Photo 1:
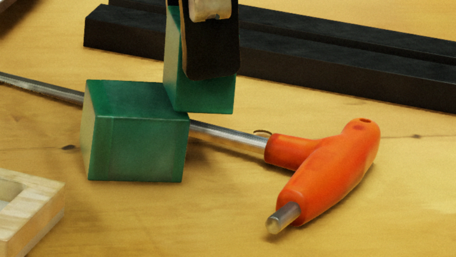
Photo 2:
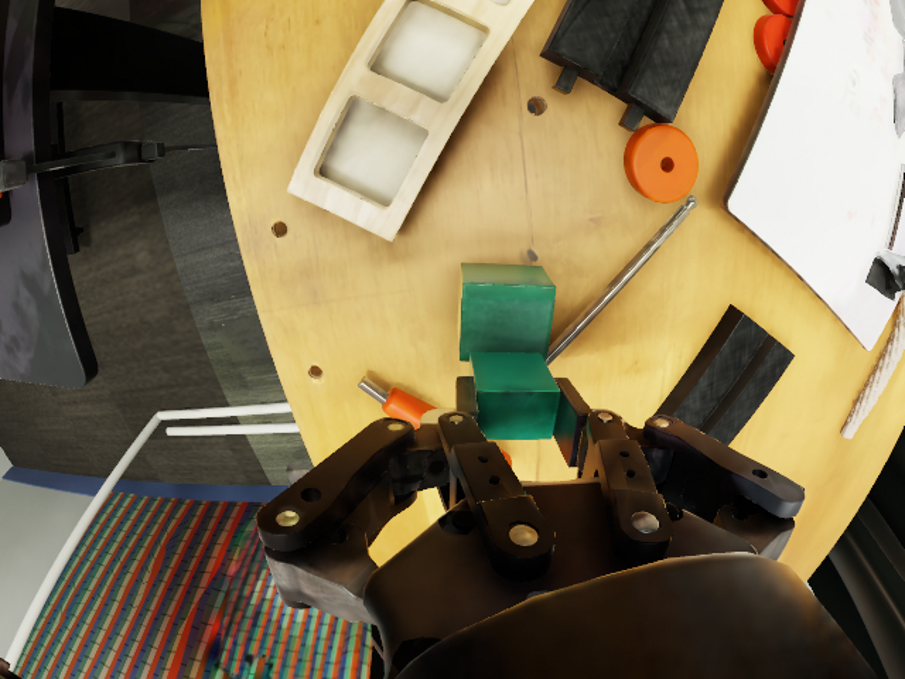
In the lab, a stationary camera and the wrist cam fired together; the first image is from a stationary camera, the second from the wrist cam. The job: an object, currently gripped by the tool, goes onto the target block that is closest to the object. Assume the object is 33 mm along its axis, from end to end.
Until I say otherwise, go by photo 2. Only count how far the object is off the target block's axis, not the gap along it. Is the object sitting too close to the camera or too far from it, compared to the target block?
Too far
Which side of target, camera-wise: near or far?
Far.
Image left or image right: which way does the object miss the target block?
Image left
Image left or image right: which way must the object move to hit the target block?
Image right
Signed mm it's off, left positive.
7 mm
